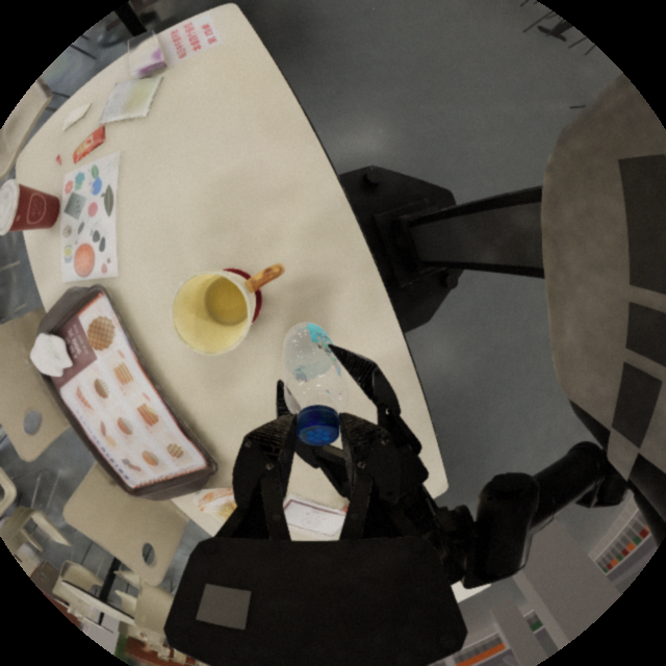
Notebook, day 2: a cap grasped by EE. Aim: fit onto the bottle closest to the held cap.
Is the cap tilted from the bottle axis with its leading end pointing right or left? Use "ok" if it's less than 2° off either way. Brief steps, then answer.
Leading end at (318, 417)
10 mm back along its center line: (318, 428)
If it were straight, that would be at (319, 425)
The difference has a component of 2.3 px left
At about 1.39 px/mm, that's 2.3 / 1.39 = 1.7 mm
Its rear end leans asin(1.7 / 10) = 10° that way, so its leading end points right
Answer: right

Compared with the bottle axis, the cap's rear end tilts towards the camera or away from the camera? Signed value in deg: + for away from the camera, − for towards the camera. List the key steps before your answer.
If it were straight, the cap would be seen about 33° from end-on
It's seen about 53° from end-on
Its rear end leans 53 - 33 = 20° away from the camera, so its leading end points towards the camera
Answer: 20

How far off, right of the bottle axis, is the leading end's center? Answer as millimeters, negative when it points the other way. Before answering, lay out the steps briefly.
Leading end at (318, 417), bottle at (322, 415)
Gap along the axis ≈ 7.8 mm
Pushed straight on, it lands at (317, 412)
Its miss has a component of 4.3 px left
Scale that way ≈ 1.29 px/mm
Offset = 4.3 / 1.29 = 3.3 mm
Answer: -3.3

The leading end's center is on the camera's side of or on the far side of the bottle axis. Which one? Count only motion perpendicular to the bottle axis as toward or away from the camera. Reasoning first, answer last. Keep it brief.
Leading end at (318, 417), bottle at (322, 415)
Gap along the axis ≈ 7.8 mm
Pushed straight on, it lands at (317, 412)
Its miss has a component of 4.1 px towards the camera
Scale that way ≈ 1.08 px/mm
Offset = 4.1 / 1.08 = 3.8 mm
Answer: camera's side
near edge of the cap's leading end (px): (314, 404)
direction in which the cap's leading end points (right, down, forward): [-0.04, -0.57, 0.82]
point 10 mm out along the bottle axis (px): (324, 422)
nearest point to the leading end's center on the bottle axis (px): (323, 420)
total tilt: 21°
